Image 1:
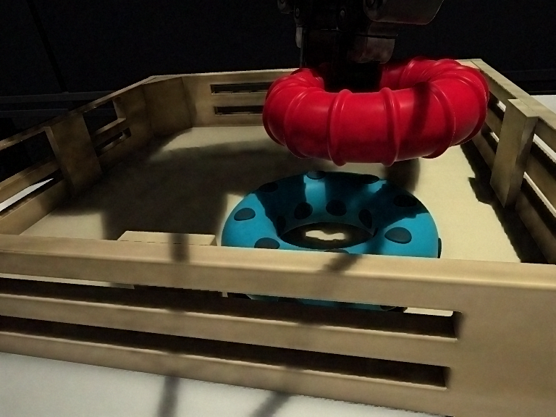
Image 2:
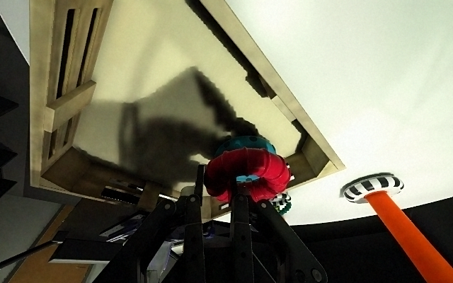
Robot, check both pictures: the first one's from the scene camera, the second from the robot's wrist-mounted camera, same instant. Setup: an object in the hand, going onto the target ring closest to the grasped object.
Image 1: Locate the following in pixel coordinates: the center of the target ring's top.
(324, 205)
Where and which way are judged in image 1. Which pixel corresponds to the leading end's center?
(368, 134)
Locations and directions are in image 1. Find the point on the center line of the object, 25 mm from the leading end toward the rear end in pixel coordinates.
(368, 79)
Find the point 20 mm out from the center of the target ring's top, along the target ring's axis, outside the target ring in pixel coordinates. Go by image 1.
(323, 164)
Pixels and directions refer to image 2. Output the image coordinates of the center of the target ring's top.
(246, 168)
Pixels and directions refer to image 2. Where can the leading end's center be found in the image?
(244, 168)
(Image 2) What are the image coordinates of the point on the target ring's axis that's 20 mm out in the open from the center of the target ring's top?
(247, 180)
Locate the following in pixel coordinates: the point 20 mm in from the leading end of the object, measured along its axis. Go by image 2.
(246, 184)
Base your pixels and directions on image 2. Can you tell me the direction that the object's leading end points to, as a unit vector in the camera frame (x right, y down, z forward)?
[-0.02, -0.71, 0.70]
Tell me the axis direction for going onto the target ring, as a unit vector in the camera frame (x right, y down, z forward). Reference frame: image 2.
[-0.03, -0.70, 0.71]
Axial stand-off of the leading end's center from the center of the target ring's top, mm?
22 mm
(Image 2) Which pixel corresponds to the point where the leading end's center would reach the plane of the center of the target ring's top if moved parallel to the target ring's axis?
(241, 154)
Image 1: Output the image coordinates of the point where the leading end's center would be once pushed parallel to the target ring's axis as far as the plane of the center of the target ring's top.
(366, 177)
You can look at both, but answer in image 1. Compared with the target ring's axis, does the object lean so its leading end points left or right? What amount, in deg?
Right, 1°
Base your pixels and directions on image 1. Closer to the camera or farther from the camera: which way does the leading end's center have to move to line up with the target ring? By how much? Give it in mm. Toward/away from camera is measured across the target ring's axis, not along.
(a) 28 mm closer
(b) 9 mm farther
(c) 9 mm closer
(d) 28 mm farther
a
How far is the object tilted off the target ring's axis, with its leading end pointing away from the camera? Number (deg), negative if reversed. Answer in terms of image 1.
0
